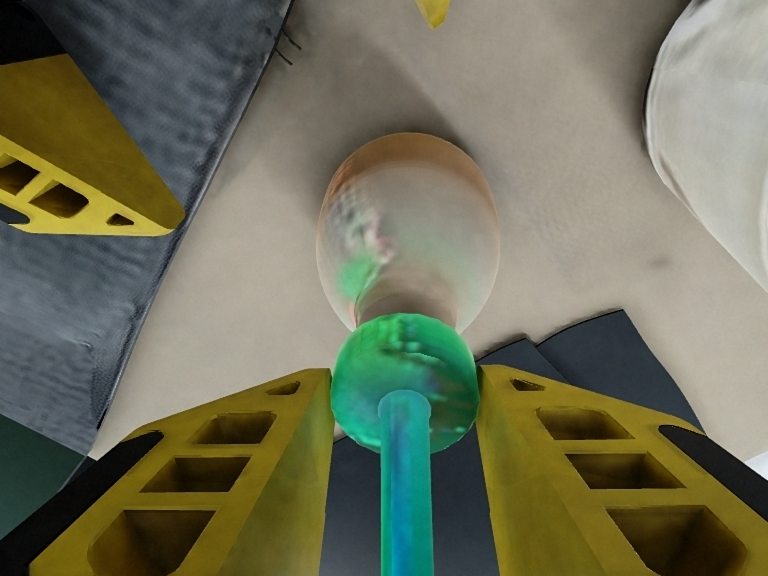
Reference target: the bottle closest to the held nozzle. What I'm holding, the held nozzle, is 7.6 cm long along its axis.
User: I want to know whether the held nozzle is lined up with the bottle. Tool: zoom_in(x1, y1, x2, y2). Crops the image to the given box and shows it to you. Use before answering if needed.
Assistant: zoom_in(230, 146, 660, 576)
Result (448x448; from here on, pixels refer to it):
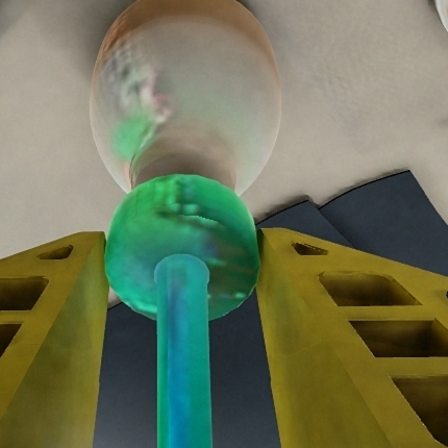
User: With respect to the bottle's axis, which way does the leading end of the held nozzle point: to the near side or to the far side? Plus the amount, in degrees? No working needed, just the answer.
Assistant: far side, 1°
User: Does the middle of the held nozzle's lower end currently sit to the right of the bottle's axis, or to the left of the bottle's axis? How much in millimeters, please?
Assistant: 0.0 mm
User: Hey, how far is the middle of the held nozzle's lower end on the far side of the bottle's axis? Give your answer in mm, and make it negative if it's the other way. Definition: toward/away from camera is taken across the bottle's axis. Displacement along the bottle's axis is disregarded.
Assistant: 1.6
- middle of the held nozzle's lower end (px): (181, 234)
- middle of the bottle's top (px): (182, 196)
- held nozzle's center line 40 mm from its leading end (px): (181, 406)
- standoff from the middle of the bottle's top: 12.0 mm
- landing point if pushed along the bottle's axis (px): (182, 202)
